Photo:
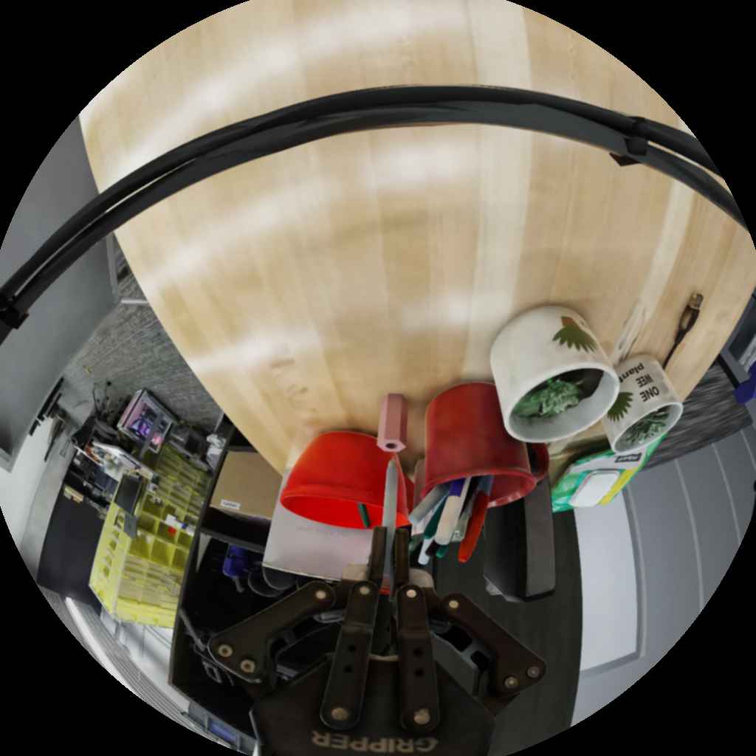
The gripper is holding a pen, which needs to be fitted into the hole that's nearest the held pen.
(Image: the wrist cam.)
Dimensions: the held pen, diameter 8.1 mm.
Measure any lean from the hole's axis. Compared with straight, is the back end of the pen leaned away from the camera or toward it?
Toward the camera

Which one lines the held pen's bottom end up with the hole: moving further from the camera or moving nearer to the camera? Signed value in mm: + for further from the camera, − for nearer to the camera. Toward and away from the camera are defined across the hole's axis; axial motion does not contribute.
2.0
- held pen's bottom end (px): [393, 456]
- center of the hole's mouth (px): [391, 446]
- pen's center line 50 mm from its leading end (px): [389, 511]
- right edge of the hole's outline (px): [397, 446]
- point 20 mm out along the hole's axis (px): [389, 469]
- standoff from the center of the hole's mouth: 9.9 mm
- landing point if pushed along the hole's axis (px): [394, 445]
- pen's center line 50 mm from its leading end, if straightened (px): [388, 521]
